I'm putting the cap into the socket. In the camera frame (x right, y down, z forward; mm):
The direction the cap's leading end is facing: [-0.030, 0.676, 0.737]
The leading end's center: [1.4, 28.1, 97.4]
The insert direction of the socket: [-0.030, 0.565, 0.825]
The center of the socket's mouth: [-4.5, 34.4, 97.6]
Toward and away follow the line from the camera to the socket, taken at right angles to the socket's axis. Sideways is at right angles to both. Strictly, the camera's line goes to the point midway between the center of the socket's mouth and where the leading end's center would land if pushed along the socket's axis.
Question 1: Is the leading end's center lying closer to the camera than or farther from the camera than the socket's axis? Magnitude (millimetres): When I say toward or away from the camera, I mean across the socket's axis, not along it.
5.3 mm farther

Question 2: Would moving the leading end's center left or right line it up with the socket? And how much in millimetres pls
5.5 mm left

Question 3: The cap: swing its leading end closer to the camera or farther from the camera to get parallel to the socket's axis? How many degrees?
8° farther
